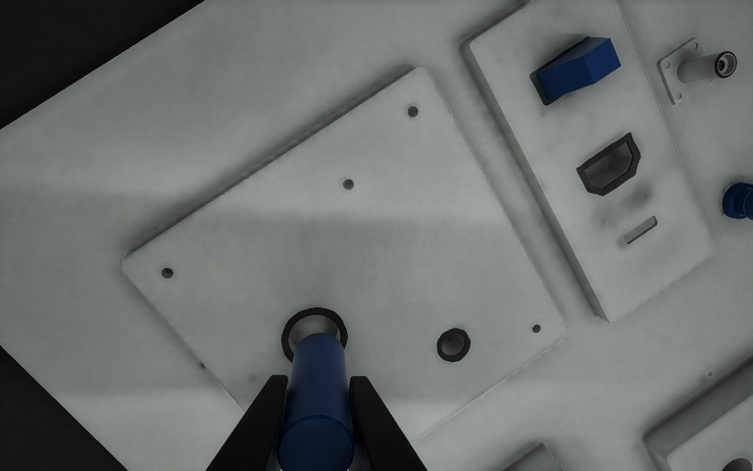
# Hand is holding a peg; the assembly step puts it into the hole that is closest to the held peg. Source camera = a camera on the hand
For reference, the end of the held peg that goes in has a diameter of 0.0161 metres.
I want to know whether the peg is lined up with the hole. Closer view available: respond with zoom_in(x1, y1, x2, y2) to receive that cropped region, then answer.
zoom_in(200, 251, 420, 471)
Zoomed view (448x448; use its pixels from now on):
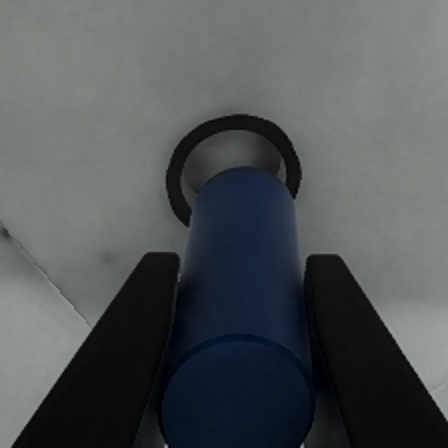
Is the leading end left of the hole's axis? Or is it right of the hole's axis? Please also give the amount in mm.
right, 0.8 mm
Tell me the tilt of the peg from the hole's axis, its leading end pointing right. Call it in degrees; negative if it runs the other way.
4
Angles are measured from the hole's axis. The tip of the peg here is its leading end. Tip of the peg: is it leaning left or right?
Right.
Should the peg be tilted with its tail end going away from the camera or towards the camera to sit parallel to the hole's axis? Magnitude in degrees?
away, 5 degrees
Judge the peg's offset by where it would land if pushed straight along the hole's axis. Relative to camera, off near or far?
Far
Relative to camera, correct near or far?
Near
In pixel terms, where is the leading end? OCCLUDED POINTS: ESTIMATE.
x=244, y=215
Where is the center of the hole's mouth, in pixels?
x=234, y=179
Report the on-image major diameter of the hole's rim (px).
106 px
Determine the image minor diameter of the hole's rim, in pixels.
96 px
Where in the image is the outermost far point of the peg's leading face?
x=250, y=263
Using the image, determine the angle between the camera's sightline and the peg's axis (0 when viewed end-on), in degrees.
23 degrees
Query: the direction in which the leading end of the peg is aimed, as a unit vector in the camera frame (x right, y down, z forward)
[-0.11, -0.13, 0.98]
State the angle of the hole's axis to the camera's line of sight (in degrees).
25 degrees
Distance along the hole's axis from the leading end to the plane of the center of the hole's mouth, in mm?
8.6 mm
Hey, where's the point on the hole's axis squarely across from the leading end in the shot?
x=237, y=202
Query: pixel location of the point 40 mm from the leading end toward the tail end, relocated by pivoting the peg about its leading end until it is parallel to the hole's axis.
x=266, y=379
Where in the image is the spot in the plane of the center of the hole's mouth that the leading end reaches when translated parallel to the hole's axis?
x=240, y=190
